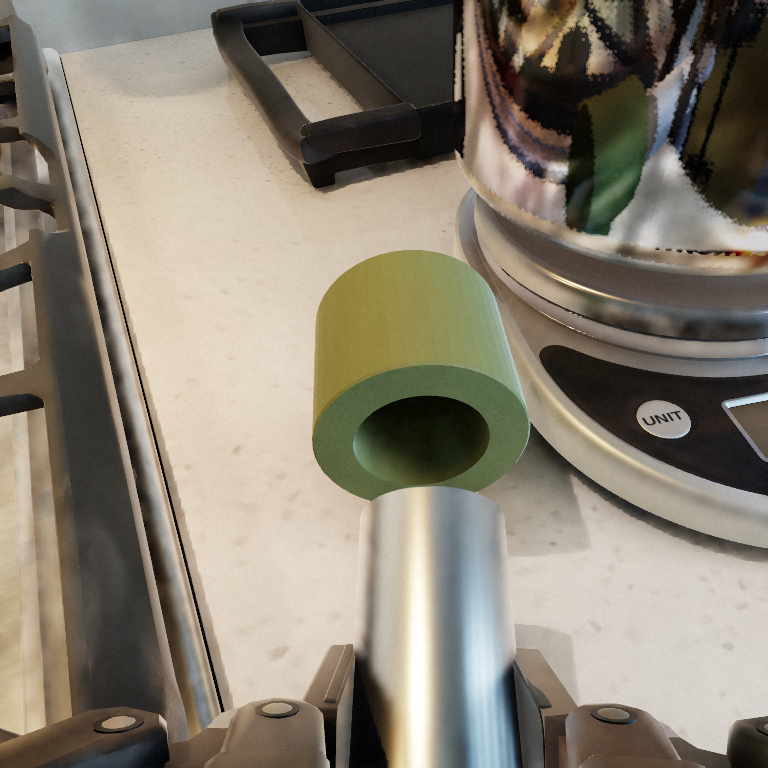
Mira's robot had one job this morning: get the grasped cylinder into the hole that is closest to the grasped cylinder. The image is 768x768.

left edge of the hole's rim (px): [354, 451]
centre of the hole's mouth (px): [421, 443]
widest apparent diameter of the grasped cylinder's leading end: 144 px
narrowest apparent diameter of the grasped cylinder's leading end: 64 px

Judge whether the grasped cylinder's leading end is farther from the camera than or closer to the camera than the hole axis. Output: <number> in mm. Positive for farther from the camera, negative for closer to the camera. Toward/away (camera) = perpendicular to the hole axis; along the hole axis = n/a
0.3
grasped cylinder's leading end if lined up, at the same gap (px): [431, 519]

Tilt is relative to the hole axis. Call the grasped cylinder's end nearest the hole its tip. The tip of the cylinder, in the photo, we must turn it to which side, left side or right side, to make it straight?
left

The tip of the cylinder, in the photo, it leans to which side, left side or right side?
right
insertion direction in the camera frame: [-0.06, -0.70, 0.71]

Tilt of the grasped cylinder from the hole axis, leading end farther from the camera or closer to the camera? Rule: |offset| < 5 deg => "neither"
closer

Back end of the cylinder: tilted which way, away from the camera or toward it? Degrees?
Away from the camera, 8°
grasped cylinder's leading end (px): [431, 520]
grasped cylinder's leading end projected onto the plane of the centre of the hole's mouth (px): [422, 444]
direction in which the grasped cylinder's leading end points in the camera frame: [0.03, -0.79, 0.61]
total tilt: 10 deg
